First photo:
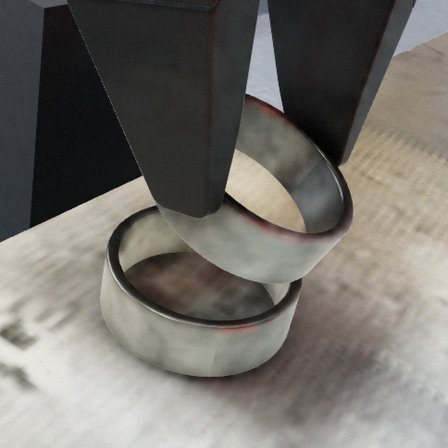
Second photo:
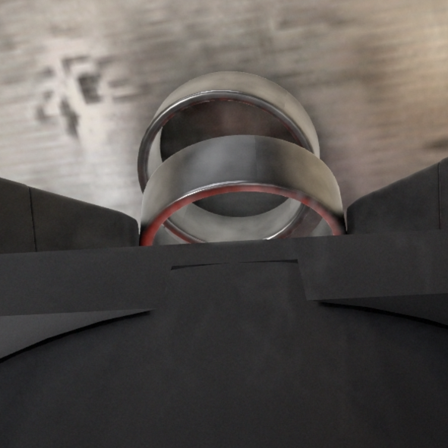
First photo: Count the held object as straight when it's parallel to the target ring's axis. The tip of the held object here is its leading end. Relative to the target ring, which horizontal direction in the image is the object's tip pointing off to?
Left

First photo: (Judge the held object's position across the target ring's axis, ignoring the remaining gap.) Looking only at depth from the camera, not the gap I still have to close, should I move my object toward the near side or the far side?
Toward the near side.

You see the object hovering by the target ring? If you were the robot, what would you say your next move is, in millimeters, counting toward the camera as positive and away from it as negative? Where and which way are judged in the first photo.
+3.6 mm

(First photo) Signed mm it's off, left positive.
-2.8 mm

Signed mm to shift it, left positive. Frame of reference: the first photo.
2.8 mm

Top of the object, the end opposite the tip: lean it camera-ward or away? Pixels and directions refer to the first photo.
Away
